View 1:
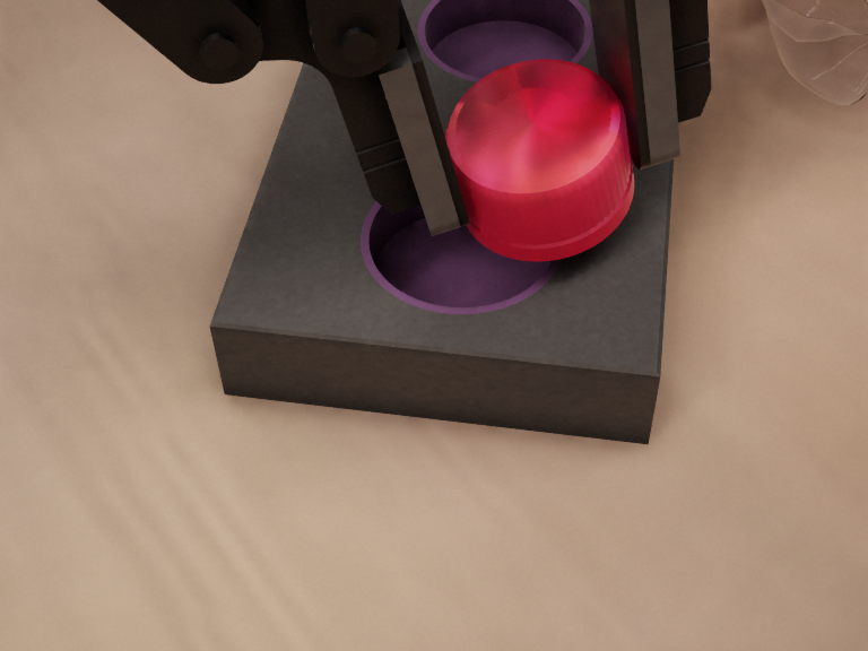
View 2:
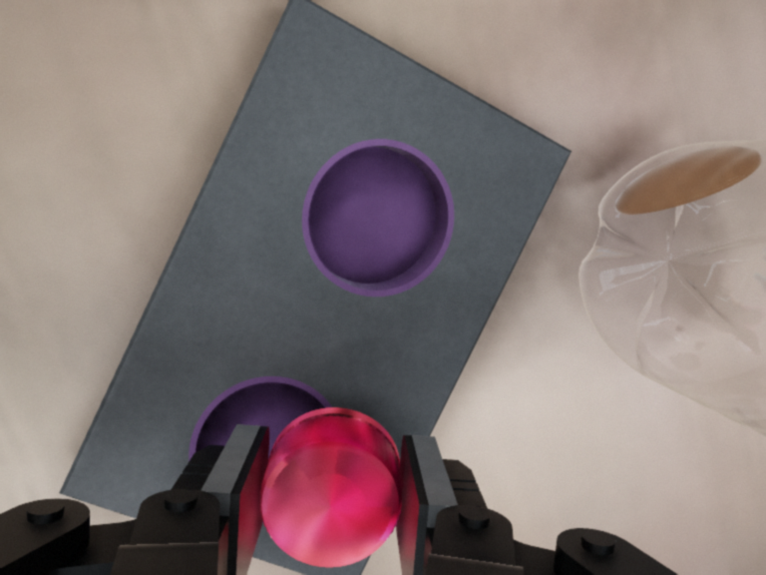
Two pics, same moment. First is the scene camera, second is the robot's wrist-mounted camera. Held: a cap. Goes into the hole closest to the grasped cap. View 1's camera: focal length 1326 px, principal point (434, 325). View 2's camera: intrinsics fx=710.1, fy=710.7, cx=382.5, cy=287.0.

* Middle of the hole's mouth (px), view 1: (462, 236)
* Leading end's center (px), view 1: (546, 190)
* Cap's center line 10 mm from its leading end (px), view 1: (538, 151)
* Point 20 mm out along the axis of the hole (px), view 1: (462, 150)
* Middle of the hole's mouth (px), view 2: (267, 450)
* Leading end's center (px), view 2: (334, 469)
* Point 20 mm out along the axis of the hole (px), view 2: (274, 488)
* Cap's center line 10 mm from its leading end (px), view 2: (332, 491)
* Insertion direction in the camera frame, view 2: [-0.22, -0.17, 0.96]
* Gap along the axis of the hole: 8.7 mm
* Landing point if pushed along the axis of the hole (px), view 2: (328, 454)
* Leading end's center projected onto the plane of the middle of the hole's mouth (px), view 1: (544, 226)

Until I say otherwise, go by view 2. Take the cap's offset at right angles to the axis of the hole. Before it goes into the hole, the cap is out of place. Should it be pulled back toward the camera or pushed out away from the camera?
Pulled back

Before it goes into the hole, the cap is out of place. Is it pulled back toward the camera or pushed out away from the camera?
Pushed out

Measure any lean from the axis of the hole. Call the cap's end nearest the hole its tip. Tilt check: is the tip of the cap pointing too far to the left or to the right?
right

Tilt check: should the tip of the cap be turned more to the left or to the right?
left

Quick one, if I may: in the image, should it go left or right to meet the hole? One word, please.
left

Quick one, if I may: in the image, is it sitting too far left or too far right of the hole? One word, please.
right
